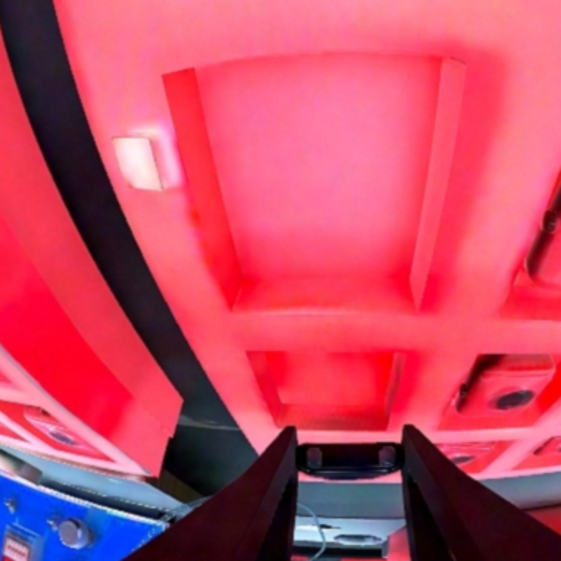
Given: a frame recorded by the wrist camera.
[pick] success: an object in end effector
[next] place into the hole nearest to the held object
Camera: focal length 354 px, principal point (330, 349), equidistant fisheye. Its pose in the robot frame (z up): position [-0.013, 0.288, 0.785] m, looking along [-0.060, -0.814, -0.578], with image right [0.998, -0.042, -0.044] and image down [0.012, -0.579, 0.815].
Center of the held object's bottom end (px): (349, 449)
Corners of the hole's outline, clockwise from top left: (243, 349), (408, 351), (386, 431), (276, 428)
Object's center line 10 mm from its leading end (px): (349, 478)
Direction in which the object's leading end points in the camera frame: [0.00, -0.92, 0.38]
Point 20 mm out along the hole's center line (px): (325, 451)
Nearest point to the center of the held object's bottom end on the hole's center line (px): (325, 444)
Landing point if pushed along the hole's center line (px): (349, 404)
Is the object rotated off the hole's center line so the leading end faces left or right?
Left
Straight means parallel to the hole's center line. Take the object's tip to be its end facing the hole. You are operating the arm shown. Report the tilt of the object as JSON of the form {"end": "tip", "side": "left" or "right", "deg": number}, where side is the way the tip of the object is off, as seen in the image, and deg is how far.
{"end": "tip", "side": "left", "deg": 2}
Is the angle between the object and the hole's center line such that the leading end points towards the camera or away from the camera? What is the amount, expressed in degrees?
Towards, 13°
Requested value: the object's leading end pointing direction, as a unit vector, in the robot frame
[-0.03, 0.22, -0.97]
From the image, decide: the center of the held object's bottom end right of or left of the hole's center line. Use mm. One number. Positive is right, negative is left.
8.0
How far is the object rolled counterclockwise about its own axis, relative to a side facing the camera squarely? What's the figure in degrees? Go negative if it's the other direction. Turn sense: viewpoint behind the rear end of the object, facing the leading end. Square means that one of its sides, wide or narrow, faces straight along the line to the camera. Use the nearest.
-1
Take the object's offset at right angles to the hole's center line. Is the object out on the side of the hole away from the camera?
Yes
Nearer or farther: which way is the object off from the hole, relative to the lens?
Farther
